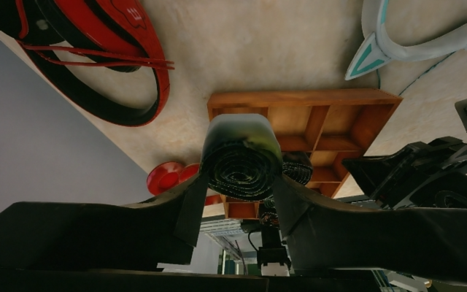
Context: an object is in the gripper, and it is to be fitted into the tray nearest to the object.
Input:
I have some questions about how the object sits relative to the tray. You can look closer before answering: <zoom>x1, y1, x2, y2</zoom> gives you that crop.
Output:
<zoom>140, 70, 300, 230</zoom>
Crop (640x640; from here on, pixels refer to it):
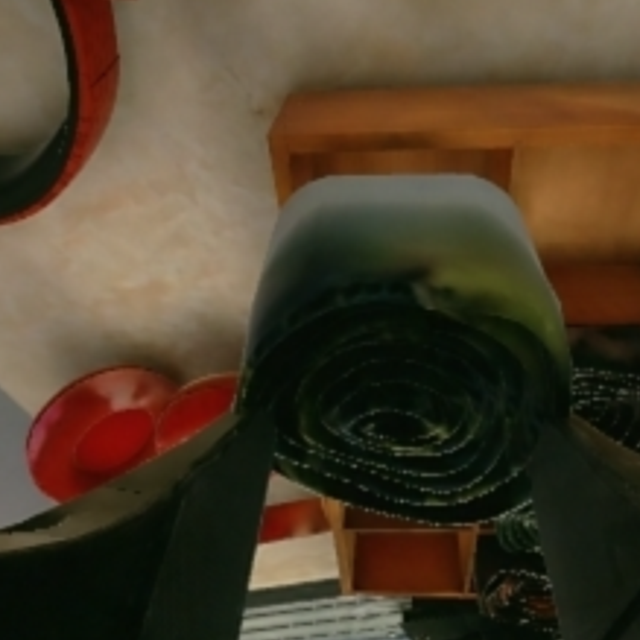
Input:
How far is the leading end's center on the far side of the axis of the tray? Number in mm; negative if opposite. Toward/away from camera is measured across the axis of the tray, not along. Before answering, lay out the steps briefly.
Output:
Leading end at (398, 283), tray at (401, 247)
Gap along the axis ≈ 40.7 mm
Pushed straight in, it lands at (398, 222)
Its miss has a component of 24.8 px towards the camera
Scale that way ≈ 2.19 px/mm
Offset = 24.8 / 2.19 = 11.3 mm
Answer: -11.3
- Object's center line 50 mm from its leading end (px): (396, 396)
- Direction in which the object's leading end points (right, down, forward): [0.04, -0.61, 0.79]
